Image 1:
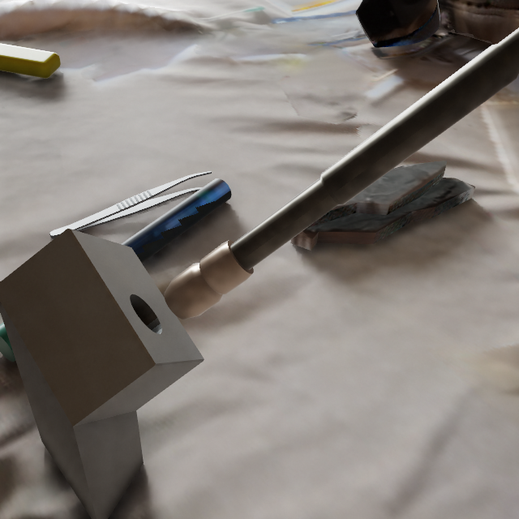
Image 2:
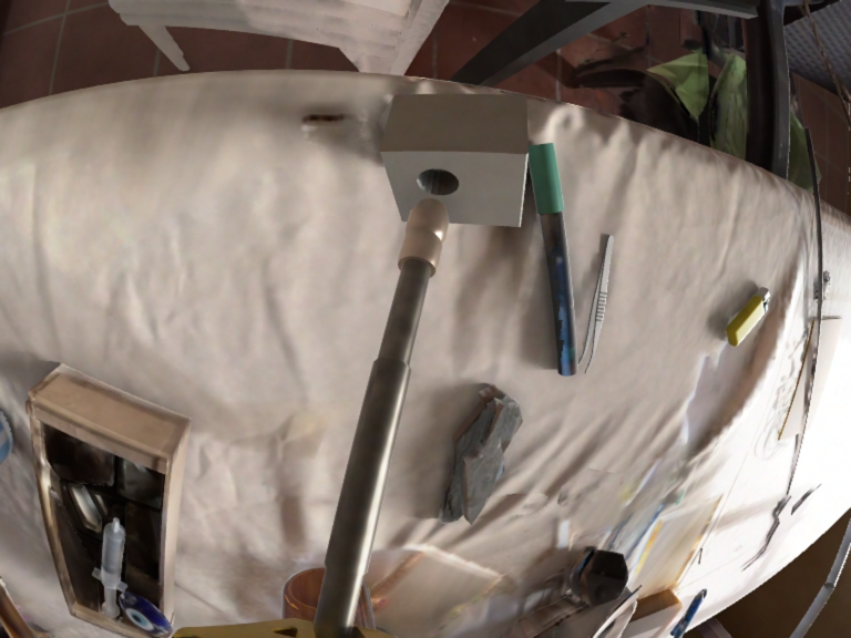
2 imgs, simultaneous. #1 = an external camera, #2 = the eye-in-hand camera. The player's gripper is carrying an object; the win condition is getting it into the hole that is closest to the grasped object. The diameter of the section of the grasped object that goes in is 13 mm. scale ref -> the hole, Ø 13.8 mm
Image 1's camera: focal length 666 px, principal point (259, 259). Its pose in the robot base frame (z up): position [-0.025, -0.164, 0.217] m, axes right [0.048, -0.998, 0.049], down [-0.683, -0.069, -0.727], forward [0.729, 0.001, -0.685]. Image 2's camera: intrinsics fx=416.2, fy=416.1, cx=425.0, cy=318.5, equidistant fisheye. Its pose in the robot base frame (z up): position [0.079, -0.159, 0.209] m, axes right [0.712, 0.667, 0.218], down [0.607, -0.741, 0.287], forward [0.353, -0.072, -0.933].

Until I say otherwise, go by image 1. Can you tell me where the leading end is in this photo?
(173, 307)
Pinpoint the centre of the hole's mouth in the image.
(146, 313)
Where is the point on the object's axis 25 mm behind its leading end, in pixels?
(238, 258)
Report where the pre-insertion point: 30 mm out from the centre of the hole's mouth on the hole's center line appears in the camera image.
(228, 251)
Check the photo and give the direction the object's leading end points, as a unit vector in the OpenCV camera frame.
[-0.78, 0.57, 0.27]
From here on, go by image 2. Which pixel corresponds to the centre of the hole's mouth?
(438, 182)
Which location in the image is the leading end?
(432, 206)
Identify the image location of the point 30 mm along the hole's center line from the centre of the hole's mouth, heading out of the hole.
(426, 261)
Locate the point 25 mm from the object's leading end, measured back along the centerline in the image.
(417, 266)
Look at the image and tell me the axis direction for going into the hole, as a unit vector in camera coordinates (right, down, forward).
[0.13, -0.93, 0.34]
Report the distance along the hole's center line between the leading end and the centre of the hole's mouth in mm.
6.2 mm
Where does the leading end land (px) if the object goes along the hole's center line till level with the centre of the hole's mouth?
(434, 192)
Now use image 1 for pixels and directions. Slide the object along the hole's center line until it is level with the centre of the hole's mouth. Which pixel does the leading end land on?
(156, 319)
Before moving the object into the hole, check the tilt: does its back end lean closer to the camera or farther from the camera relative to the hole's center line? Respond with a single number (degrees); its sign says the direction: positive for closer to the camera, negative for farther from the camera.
8
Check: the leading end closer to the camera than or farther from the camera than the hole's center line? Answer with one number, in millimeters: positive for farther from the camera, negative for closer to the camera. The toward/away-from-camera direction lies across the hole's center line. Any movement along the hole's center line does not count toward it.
4.5
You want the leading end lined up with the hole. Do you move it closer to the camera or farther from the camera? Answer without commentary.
Closer
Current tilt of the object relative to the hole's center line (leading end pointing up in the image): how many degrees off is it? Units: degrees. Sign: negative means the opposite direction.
0
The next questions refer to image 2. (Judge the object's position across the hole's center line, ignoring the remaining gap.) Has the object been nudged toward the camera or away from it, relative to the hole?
Away from it
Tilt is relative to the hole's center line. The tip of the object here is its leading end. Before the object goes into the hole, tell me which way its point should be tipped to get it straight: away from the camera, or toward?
Toward
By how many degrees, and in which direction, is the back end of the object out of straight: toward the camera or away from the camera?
7°, toward the camera
